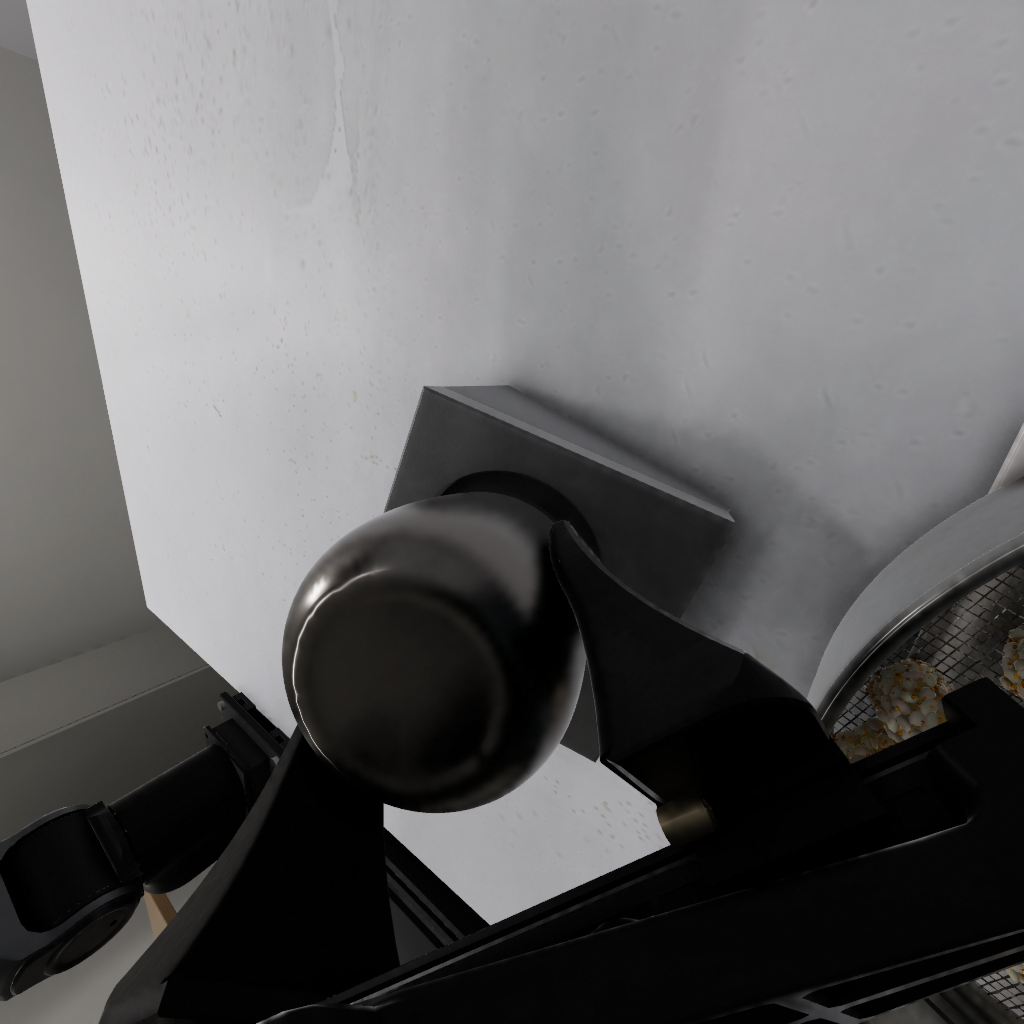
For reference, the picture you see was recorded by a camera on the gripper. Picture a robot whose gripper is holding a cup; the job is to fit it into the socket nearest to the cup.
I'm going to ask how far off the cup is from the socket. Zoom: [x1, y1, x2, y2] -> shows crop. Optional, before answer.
[210, 370, 680, 840]
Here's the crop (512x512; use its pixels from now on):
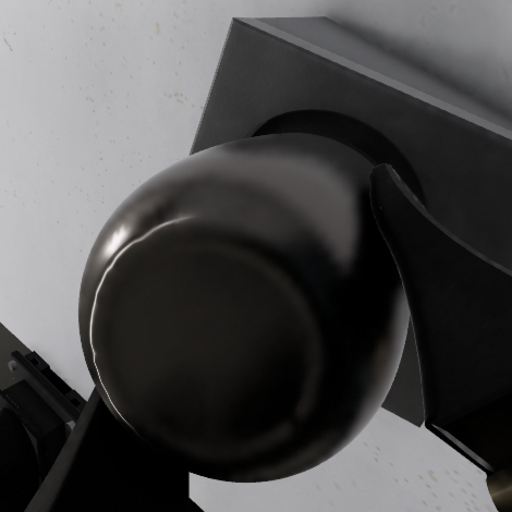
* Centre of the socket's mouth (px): (316,218)
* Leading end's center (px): (302,236)
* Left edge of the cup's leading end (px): (202,227)
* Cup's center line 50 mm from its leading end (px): (250,301)
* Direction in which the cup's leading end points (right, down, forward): [0.19, -0.15, 0.97]
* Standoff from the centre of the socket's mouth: 6.1 mm
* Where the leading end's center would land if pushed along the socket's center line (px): (307,229)
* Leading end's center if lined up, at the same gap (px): (311,225)
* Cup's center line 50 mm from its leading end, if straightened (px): (237,316)

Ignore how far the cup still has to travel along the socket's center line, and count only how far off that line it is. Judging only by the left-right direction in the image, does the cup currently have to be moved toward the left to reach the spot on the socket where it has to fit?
No

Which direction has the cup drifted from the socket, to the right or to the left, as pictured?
It has drifted to the left.

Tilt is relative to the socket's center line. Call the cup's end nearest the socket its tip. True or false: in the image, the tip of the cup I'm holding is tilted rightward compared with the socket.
False

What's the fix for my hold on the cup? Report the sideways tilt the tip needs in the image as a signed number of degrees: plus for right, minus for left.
4°

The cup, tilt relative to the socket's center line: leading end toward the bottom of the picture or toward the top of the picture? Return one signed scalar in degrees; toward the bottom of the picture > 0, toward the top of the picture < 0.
5

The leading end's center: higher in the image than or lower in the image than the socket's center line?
Lower

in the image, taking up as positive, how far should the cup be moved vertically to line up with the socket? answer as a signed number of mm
+4.1 mm
